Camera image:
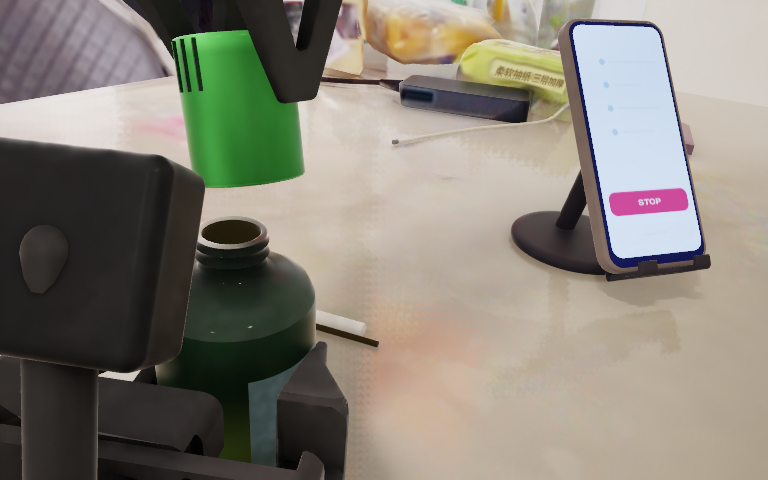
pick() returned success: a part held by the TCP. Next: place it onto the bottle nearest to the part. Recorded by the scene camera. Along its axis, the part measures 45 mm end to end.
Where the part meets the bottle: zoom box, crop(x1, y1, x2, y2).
crop(10, 0, 400, 390)
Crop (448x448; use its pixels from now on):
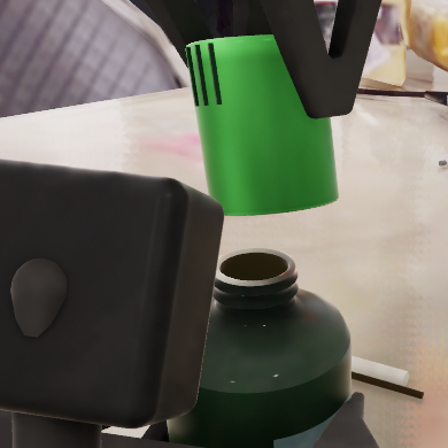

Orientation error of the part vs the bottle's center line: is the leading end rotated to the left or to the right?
Right

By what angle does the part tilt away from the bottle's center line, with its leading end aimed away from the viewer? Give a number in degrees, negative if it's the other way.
-14

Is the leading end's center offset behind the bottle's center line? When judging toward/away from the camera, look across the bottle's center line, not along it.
No

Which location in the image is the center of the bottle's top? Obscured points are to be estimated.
(254, 264)

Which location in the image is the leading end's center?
(276, 204)

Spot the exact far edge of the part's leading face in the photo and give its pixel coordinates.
(276, 196)

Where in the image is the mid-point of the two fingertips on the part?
(283, 118)

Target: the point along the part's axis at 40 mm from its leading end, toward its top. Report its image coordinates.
(257, 60)

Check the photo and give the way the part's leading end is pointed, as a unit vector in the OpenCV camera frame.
[0.07, 0.96, 0.26]

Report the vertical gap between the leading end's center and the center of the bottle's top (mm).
21 mm

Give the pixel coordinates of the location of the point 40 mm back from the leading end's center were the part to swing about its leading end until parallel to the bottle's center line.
(271, 63)

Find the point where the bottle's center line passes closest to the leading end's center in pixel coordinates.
(251, 199)

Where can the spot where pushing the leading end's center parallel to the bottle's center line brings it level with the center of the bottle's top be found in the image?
(278, 269)
